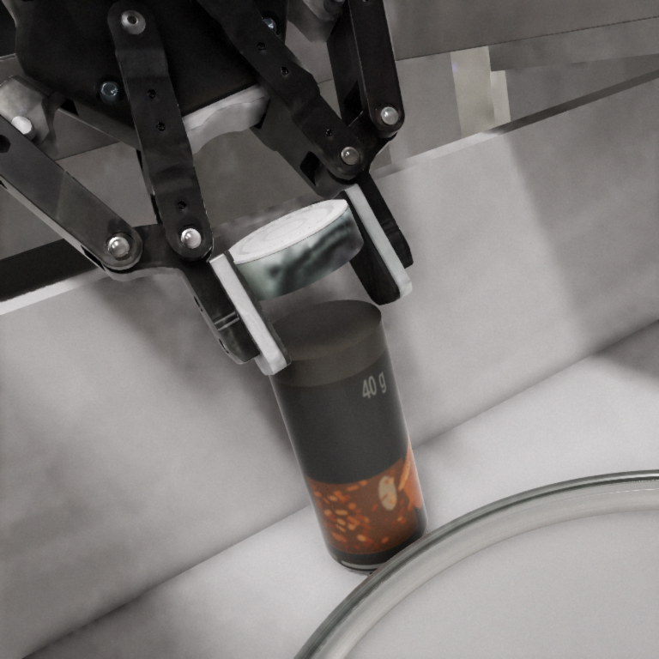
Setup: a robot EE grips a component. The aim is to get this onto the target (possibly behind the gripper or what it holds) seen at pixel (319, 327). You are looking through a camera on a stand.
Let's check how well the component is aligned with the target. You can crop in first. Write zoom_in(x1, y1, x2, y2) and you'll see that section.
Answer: zoom_in(190, 160, 470, 440)
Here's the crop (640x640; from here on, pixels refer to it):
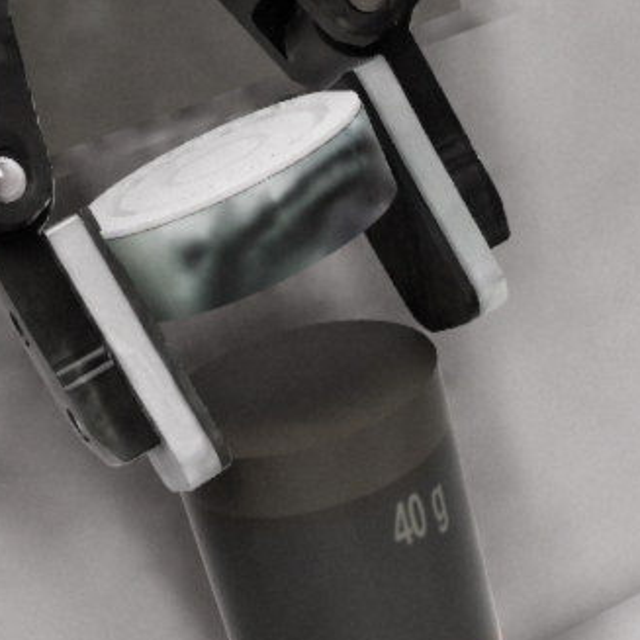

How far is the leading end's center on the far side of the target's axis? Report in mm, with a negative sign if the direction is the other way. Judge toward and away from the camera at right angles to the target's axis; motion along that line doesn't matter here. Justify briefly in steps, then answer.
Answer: Leading end at [257, 245], target at [295, 383]
Gap along the axis ≈ 21.1 mm
Pushed straight on, it lands at [295, 384]
Its miss has a component of 1.0 px closer to the camera
Scale that way ≈ 2.94 px/mm
Offset = 1.0 / 2.94 = 0.3 mm
So: -0.3

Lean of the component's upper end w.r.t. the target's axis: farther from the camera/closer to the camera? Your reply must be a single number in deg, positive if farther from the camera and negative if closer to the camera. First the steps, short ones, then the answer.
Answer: Leading end at [257, 245]
10 mm back along its center line: [225, 178]
If it were straight, that would be at [237, 175]
The difference has a component of 1.2 px farther from the camera
At about 2.06 px/mm, that's 1.2 / 2.06 = 0.6 mm
Its upper end leans asin(0.6 / 10) = 3° that way, so its leading end points closer to the camera
So: 3

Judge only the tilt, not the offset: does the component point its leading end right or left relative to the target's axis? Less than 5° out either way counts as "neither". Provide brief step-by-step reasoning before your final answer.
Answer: Leading end at [257, 245]
10 mm back along its center line: [225, 178]
If it were straight, that would be at [237, 175]
The difference has a component of 12.8 px left
At about 7.66 px/mm, that's 12.8 / 7.66 = 1.7 mm
Its upper end leans asin(1.7 / 10) = 10° that way, so its leading end points right
So: right
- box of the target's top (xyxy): [157, 319, 437, 457]
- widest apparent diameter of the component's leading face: 303 px
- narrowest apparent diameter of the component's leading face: 78 px
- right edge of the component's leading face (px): [395, 181]
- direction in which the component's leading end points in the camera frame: [0.40, 0.84, 0.36]
